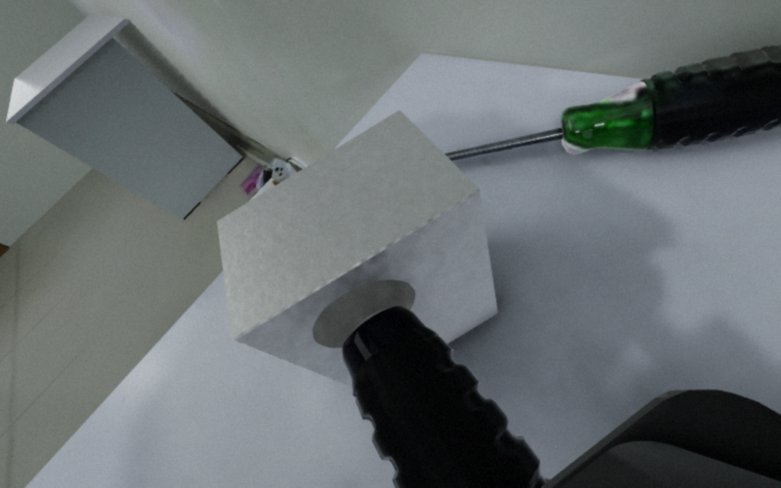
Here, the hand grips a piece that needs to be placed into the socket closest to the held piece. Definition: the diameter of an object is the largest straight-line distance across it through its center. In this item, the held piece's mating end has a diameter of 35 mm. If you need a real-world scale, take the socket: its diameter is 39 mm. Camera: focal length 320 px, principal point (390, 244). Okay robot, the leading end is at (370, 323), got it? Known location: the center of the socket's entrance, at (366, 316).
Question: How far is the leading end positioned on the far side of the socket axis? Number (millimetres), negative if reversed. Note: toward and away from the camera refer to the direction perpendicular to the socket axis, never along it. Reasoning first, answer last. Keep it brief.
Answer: Leading end at (370, 323), socket at (366, 316)
Gap along the axis ≈ 5.0 mm
Pushed straight in, it lands at (365, 311)
Its miss has a component of 4.8 px closer to the camera
Scale that way ≈ 1.38 px/mm
Offset = 4.8 / 1.38 = 3.5 mm
Answer: -3.5
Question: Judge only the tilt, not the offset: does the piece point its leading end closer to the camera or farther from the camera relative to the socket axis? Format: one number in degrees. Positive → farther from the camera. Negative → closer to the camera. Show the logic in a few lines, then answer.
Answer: If it were straight, the piece would be seen about 63° from end-on
It's seen about 70° from end-on
Its tail end leans 70 - 63 = 7° farther from the camera, so its leading end points closer to the camera
Answer: -7
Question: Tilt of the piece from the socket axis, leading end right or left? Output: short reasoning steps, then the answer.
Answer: Leading end at (370, 323)
30 mm back along its center line: (423, 405)
If it were straight, that would be at (410, 412)
The difference has a component of 15.2 px right
At about 3.52 px/mm, that's 15.2 / 3.52 = 4.3 mm
Its tail end leans asin(4.3 / 30) = 8° that way, so its leading end points left
Answer: Left
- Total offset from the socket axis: 3.5 mm
